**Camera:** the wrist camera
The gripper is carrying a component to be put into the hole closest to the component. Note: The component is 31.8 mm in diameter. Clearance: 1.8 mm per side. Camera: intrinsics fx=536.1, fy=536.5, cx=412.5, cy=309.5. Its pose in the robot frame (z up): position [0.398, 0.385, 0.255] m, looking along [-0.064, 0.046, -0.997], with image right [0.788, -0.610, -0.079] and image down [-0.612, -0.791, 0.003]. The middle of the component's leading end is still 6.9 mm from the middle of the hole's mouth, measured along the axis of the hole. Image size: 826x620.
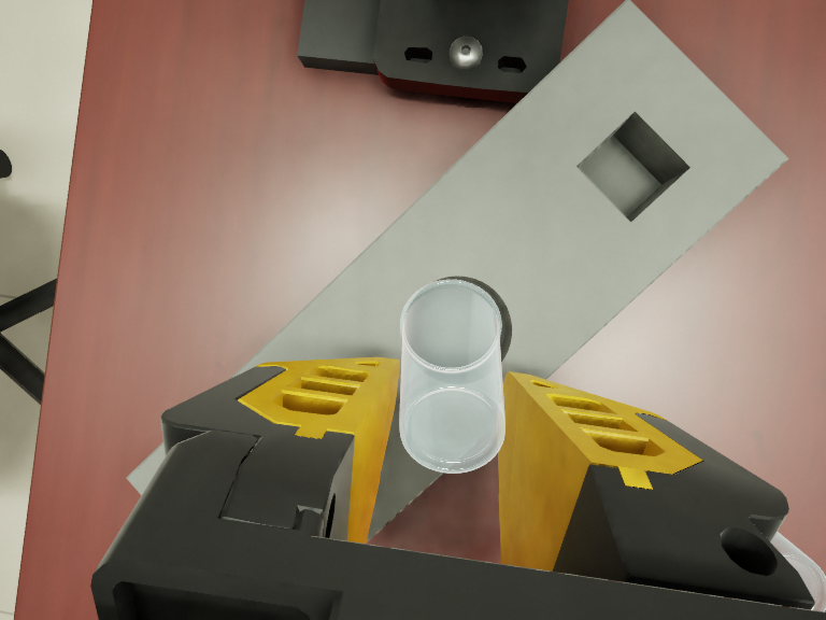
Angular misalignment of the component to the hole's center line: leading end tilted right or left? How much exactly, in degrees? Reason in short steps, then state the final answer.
Leading end at [450, 326]
50 mm back along its center line: [452, 418]
If it were straight, that would be at [448, 334]
The difference has a component of 3.3 px right
At about 4.43 px/mm, that's 3.3 / 4.43 = 0.7 mm
Its back end leans asin(0.7 / 50) = 1° that way, so its leading end points left
Answer: 1° left
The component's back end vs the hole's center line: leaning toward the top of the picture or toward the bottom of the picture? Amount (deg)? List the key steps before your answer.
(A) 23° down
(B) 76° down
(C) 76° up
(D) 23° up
Leading end at [450, 326]
50 mm back along its center line: [452, 418]
If it were straight, that would be at [448, 334]
The difference has a component of 86.5 px toward the bottom of the picture
At about 4.42 px/mm, that's 86.5 / 4.42 = 19.6 mm
Its back end leans asin(19.6 / 50) = 23° that way, so its leading end points toward the top of the picture
Answer: A
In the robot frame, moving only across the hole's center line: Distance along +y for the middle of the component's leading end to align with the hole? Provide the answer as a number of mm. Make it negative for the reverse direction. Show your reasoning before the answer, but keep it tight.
Move right ≈ 2.2 mm, along [0.79, -0.61, 0.00]
Move toward the bottom of the picture ≈ 1.5 mm, along [-0.61, -0.79, 0.00]
y: 2.2 × -0.61 + 1.5 × -0.79 = -2.5 mm
Answer: -2.5
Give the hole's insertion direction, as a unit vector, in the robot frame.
[0.00, 0.00, -1.00]
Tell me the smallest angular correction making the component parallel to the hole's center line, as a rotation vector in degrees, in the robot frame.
[-19, 13, 0]
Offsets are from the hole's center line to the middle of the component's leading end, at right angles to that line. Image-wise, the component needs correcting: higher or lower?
Lower
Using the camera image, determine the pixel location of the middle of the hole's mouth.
[457, 330]
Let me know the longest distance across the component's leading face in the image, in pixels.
101
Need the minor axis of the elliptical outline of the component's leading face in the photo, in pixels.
91
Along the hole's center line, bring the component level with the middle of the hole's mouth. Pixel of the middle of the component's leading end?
[450, 325]
